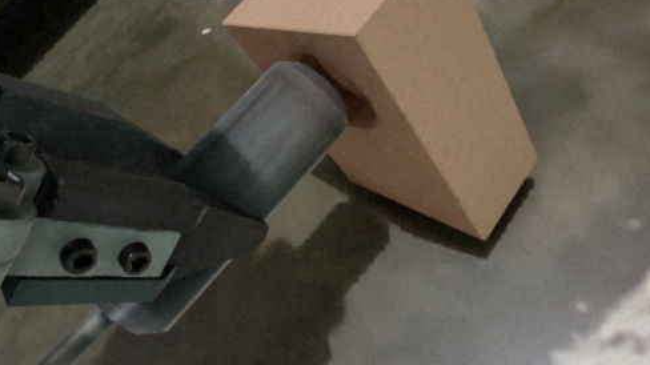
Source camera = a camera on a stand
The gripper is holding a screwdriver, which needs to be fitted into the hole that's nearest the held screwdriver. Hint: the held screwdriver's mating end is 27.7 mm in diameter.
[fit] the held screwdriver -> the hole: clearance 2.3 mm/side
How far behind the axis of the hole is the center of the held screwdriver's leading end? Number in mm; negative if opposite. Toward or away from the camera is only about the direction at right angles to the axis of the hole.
-3.6
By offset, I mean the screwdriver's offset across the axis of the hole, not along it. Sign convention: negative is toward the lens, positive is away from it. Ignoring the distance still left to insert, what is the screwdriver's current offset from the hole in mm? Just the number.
-3.6
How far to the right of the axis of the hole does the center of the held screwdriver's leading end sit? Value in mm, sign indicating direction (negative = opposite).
-3.3
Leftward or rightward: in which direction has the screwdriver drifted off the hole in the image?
Leftward
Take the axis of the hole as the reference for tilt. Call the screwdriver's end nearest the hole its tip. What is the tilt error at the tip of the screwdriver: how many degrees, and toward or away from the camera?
5° toward the camera
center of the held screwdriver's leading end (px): [320, 87]
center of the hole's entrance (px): [331, 92]
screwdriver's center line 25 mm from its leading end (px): [258, 152]
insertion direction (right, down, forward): [0.62, -0.74, 0.25]
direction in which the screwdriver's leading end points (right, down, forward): [0.68, -0.71, 0.17]
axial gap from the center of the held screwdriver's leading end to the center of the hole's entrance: 2.2 mm
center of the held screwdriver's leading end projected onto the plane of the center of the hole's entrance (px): [325, 81]
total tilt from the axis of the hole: 6 degrees
